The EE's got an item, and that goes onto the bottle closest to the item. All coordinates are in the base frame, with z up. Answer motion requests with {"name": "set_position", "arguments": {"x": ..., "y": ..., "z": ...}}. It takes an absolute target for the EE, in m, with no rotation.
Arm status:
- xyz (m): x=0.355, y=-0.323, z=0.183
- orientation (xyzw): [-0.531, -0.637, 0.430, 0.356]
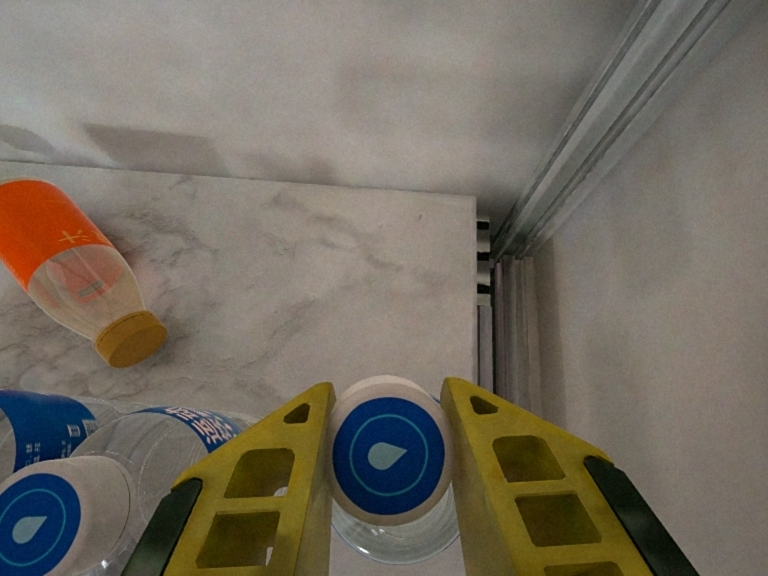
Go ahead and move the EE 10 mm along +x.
{"name": "set_position", "arguments": {"x": 0.365, "y": -0.323, "z": 0.183}}
